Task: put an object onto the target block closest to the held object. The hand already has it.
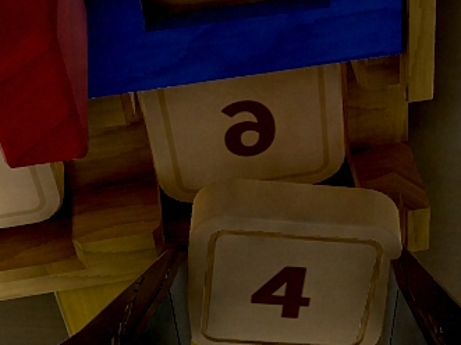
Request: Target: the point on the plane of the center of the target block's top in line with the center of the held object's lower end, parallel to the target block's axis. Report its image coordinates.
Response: [275, 180]
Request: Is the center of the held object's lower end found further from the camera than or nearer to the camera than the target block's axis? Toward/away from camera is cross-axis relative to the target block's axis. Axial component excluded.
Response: Further
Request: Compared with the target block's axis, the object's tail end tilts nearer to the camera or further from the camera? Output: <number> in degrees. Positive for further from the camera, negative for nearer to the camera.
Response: -2
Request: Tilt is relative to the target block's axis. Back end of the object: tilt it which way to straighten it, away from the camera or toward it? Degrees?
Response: Away from the camera, 2°
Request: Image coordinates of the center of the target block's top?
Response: [247, 128]
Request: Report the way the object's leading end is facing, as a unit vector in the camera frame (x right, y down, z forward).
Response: [-0.05, -0.65, 0.76]
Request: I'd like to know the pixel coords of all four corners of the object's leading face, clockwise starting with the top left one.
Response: [195, 172], [404, 189], [371, 321], [185, 309]
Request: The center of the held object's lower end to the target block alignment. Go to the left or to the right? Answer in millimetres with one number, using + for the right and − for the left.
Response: -2.7
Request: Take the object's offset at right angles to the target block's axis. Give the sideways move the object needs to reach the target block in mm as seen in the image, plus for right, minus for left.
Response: -2.7 mm
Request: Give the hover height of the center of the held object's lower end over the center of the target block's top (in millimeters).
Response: 14.6
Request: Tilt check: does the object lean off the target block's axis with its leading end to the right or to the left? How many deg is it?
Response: 9 degrees right
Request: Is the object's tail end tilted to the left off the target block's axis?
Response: Yes
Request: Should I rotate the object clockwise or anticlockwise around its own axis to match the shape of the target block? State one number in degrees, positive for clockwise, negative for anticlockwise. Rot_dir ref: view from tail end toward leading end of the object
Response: -11
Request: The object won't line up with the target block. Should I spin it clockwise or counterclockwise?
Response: Spin it 11° counterclockwise.
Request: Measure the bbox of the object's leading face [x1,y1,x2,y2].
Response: [185, 172, 404, 321]
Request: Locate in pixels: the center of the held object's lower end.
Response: [290, 252]
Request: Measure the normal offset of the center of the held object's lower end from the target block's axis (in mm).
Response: 11.9
